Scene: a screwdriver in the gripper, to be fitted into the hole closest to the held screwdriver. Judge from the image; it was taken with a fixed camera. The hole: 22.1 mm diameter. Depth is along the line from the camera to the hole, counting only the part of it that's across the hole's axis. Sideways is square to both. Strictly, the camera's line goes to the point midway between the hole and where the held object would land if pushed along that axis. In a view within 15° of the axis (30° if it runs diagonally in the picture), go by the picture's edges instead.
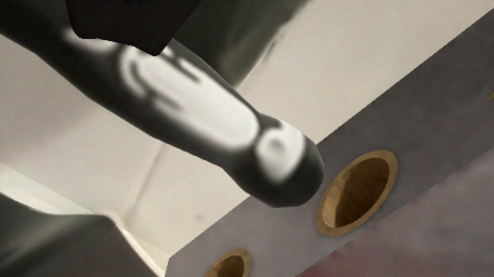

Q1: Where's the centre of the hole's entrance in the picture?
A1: [354, 192]
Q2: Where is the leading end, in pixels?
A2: [304, 182]
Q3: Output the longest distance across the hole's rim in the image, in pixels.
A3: 87 px
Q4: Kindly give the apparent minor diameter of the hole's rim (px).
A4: 43 px
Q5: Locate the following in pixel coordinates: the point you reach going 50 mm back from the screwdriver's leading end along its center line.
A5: [145, 76]
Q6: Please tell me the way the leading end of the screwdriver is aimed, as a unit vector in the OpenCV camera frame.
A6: [0.75, 0.47, 0.47]
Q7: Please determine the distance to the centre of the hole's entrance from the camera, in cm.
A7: 17.0 cm
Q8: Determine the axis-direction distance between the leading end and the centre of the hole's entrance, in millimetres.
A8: 10.9 mm
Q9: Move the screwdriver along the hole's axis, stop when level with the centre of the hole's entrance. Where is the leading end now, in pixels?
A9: [333, 207]
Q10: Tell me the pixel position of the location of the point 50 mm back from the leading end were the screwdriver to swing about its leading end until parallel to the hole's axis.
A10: [153, 54]
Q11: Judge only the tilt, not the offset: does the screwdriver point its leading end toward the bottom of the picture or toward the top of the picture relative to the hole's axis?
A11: Up
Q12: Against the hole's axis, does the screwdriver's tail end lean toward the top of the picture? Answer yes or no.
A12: No
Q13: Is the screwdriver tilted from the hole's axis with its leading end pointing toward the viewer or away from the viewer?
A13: Away
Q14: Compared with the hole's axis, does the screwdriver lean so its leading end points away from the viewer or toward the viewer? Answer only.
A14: Away
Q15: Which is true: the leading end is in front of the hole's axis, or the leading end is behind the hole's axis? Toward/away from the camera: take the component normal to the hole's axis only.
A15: Behind
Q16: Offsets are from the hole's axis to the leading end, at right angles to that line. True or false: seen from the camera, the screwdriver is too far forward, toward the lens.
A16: False
